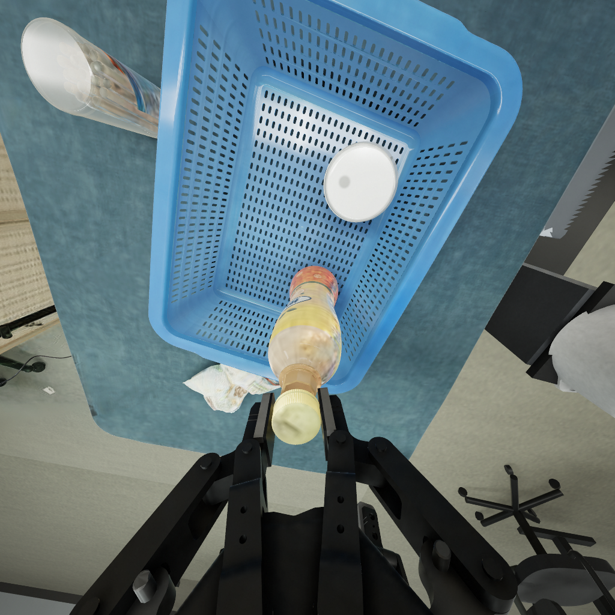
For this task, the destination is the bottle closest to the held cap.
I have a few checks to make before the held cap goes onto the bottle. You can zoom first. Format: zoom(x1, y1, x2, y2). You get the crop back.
zoom(260, 370, 360, 470)
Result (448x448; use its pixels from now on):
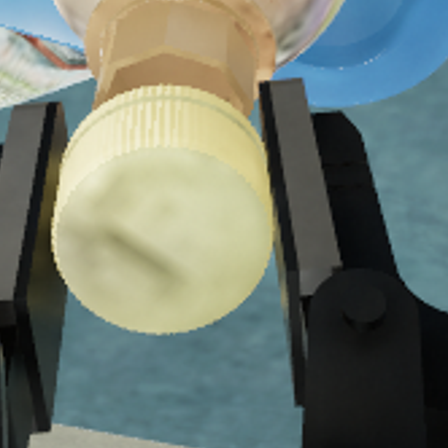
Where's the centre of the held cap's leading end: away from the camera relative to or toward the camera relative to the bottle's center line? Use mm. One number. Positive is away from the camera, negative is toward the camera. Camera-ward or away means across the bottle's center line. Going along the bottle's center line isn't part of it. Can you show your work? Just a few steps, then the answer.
Leading end at (165, 178), bottle at (171, 107)
Gap along the axis ≈ 12.0 mm
Pushed straight on, it lands at (173, 116)
Its miss has a component of 8.4 px away from the camera
Scale that way ≈ 4.78 px/mm
Offset = 8.4 / 4.78 = 1.8 mm
Answer: 1.8
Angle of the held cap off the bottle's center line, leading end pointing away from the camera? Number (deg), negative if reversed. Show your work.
If it were straight, the held cap would be seen about 49° from end-on
It's seen about 35° from end-on
Its tail end leans 49 - 35 = 14° toward the camera, so its leading end points away from the camera
Answer: 14
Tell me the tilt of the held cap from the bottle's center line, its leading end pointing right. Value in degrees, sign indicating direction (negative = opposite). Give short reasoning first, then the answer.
Leading end at (165, 178)
10 mm back along its center line: (164, 223)
If it were straight, that would be at (157, 237)
The difference has a component of 5.2 px right
At about 7.33 px/mm, that's 5.2 / 7.33 = 0.7 mm
Its tail end leans asin(0.7 / 10) = 4° that way, so its leading end points left
Answer: -4
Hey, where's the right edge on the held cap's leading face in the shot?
(269, 187)
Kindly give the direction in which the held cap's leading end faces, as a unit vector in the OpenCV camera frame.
[-0.04, -0.20, 0.98]
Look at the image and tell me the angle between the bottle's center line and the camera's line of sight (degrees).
45
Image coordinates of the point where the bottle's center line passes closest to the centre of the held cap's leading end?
(163, 169)
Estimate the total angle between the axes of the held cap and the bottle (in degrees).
15
